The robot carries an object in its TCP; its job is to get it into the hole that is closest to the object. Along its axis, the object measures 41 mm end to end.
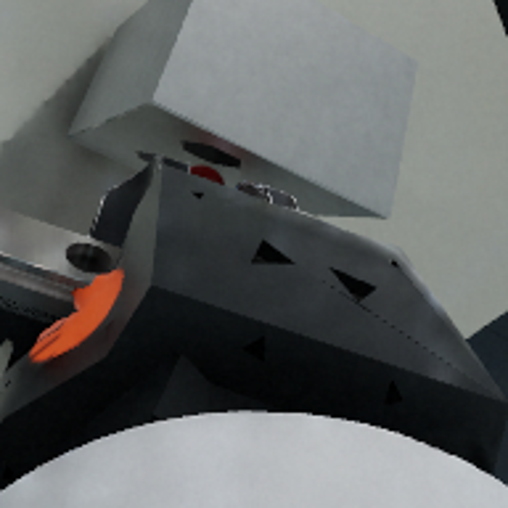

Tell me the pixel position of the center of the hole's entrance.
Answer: [210, 154]
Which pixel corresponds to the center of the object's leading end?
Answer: [207, 166]
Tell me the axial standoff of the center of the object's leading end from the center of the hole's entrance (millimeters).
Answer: 3
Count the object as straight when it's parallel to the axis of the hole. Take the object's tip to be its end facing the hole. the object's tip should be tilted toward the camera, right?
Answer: yes
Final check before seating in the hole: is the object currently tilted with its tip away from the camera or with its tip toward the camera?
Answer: It is tilted with its tip 5° away from the camera.
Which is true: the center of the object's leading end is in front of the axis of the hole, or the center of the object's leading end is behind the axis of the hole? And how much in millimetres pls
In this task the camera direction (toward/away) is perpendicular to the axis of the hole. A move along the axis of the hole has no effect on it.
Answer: Can't tell exactly from this view: somewhere between 1 mm behind and 14 mm behind. A closer look or another angle would help.
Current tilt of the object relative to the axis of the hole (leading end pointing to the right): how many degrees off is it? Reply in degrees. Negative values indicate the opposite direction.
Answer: -3
